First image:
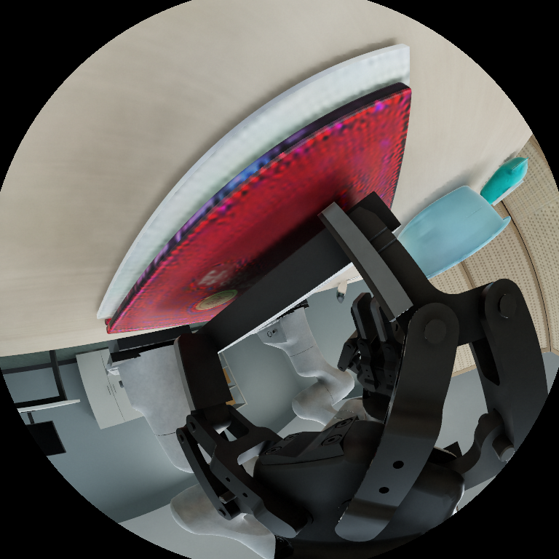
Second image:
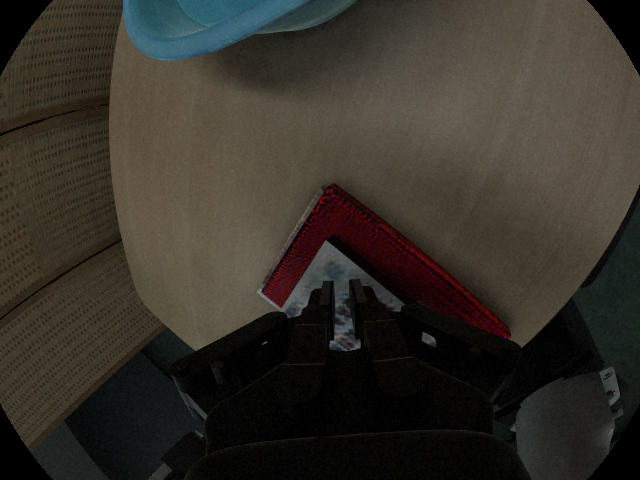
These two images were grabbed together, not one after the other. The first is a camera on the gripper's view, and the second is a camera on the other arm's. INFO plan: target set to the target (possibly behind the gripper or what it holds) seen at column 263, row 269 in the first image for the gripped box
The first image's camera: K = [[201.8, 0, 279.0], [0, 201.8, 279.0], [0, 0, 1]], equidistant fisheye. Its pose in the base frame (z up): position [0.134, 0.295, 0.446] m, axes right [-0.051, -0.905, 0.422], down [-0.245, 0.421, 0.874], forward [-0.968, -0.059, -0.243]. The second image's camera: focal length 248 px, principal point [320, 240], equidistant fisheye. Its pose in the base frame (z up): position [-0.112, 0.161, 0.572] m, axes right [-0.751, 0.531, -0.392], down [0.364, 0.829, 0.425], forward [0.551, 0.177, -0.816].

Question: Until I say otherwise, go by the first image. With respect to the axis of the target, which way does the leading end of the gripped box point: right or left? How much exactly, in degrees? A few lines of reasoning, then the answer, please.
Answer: Leading end at [282, 282]
10 mm back along its center line: [290, 294]
If it were straight, that would be at [289, 295]
The difference has a component of 2.0 px right
At about 1.47 px/mm, that's 2.0 / 1.47 = 1.4 mm
Its rear end leans asin(1.4 / 10) = 8° that way, so its leading end points left
=> Left, 8°
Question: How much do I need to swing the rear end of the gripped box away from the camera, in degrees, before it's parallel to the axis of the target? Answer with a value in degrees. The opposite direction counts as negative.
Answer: -4
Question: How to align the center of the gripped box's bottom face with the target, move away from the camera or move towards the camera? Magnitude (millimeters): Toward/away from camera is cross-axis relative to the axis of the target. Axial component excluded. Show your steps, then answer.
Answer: The first image: leading end at [282, 282], target at [263, 269]
The second image: leading end at [369, 325], target at [379, 319]
Let g be the gap along the axis, d the offset away from the first image's camera, and s the offset to the right in the first image
s ≈ 8.4 mm
In the first image it looks 14.3 mm out along the axis: 0.95 g + 0.32 d - 0.01 s = 14.3
In the second image it looks -6.7 mm across the axis (right is positive): 0.75 d - 0.66 s = -6.7
Solving: g = 15.7 mm, d = -1.5 mm
=> Away, 1.5 mm
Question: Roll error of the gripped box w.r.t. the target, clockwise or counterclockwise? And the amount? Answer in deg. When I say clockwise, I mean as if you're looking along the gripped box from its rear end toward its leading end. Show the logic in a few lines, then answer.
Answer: Across its leading end, its midline runs from [219, 329] to [371, 216]
Matched to the target, that would run from [217, 330] to [370, 217]
So it's rolled about 3° counterclockwise
=> Counterclockwise, 3°
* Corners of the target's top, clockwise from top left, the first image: [106, 334], [413, 86], [390, 221], [226, 318]
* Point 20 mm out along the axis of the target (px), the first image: [274, 294]
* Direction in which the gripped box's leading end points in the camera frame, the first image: [-0.55, -0.82, 0.16]
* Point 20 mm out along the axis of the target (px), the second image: [374, 334]
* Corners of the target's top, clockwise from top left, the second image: [324, 182], [512, 336], [405, 393], [260, 292]
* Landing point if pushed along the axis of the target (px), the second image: [373, 313]
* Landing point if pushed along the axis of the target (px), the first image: [273, 263]
